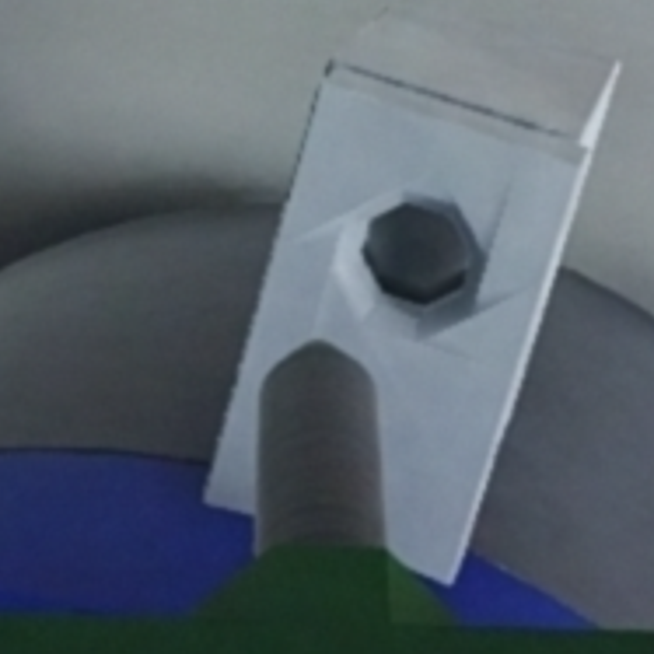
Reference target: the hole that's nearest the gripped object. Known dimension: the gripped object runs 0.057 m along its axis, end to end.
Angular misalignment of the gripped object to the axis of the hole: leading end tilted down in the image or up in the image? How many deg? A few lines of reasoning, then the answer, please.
Leading end at (317, 355)
20 mm back along its center line: (321, 564)
If it were straight, that would be at (224, 488)
The difference has a component of 77.4 px down in the image
At about 21.33 px/mm, that's 77.4 / 21.33 = 3.6 mm
Its rear end leans asin(3.6 / 20) = 10° that way, so its leading end points up in the image
Final answer: 10° up

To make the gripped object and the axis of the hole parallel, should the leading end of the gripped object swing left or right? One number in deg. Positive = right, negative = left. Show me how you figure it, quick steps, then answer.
Leading end at (317, 355)
20 mm back along its center line: (321, 564)
If it were straight, that would be at (224, 488)
The difference has a component of 91.0 px right
At about 22.23 px/mm, that's 91.0 / 22.23 = 4.1 mm
Its rear end leans asin(4.1 / 20) = 12° that way, so its leading end points left
Final answer: 12

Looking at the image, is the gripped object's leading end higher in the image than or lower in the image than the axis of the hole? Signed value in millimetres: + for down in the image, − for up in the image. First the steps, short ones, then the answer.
Leading end at (317, 355), hole at (407, 265)
Gap along the axis ≈ 35.2 mm
Pushed straight in, it lands at (427, 198)
Its miss has a component of 68.4 px up in the image
Scale that way ≈ 14.87 px/mm
Offset = 68.4 / 14.87 = 4.6 mm
Final answer: -4.6

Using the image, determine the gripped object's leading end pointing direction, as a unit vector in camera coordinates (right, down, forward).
[-0.07, -0.42, 0.91]

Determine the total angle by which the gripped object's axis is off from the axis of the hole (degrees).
16
